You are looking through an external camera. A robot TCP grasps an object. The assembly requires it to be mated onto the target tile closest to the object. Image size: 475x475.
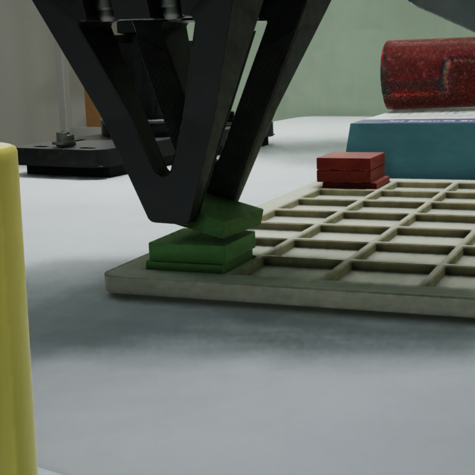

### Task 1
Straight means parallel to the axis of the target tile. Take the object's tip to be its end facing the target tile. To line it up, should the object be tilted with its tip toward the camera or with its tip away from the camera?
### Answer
Tilt it 6° with its tip toward the camera.
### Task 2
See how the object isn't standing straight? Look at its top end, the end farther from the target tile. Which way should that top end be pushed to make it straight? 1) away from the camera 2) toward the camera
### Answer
1
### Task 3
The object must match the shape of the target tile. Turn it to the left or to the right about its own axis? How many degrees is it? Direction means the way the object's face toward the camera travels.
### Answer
Right, 7 degrees
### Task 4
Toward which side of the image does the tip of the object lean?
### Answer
Left
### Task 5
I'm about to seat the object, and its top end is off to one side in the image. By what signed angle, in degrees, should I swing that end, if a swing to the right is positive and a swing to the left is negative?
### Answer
-11°
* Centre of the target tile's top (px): [202, 236]
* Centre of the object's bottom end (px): [207, 221]
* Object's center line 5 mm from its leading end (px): [209, 205]
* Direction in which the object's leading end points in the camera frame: [-0.16, 0.95, 0.28]
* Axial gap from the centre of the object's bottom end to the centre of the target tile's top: 4.3 mm
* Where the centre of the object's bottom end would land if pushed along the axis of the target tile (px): [207, 234]
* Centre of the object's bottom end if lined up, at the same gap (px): [202, 222]
